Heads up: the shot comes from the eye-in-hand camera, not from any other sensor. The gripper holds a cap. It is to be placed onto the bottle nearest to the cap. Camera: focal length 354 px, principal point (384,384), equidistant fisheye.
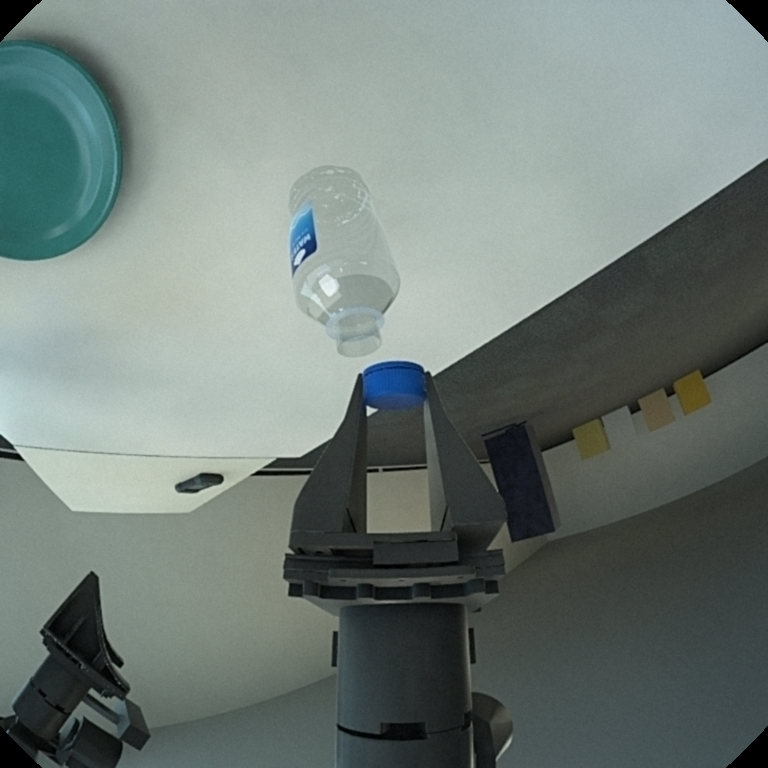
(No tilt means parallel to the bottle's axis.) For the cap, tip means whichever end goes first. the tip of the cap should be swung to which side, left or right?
left

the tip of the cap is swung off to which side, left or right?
right

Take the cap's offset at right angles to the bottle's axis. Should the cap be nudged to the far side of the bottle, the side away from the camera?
Yes

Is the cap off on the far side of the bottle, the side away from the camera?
No

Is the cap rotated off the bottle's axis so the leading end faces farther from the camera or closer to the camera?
closer
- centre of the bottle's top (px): (359,346)
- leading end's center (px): (393,372)
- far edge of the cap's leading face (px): (395,382)
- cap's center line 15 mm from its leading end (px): (395,402)
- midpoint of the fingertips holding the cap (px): (396,379)
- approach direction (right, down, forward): [-0.21, -0.90, 0.38]
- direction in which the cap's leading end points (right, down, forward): [-0.05, -0.94, 0.33]
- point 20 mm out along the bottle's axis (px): (367,381)

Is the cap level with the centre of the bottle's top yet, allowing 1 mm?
no
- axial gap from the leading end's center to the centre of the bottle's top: 20 mm
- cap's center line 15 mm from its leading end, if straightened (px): (400,401)
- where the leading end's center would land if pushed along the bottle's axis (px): (384,337)
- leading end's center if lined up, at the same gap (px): (367,380)
